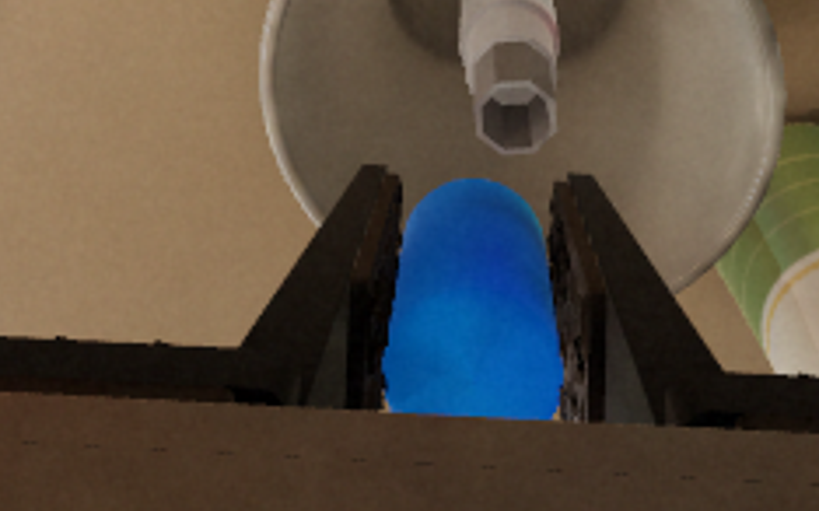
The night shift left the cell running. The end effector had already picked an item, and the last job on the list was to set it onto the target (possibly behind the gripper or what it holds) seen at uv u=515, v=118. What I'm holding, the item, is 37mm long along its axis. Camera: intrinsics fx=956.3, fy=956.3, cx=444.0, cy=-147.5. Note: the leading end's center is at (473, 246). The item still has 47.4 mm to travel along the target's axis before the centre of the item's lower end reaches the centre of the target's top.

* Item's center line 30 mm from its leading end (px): (472, 349)
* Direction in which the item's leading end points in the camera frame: [0.03, -0.06, 1.00]
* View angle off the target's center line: 30°
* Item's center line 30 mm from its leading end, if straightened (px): (473, 387)
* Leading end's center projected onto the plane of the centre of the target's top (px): (473, 104)
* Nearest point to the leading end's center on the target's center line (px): (527, 264)
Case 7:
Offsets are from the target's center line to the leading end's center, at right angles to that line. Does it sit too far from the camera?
No.
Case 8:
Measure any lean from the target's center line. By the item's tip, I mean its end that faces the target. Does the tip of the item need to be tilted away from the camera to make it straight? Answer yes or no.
no
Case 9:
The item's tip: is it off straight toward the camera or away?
Away, by 11°.
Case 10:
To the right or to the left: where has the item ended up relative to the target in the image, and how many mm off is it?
To the left, 9 mm
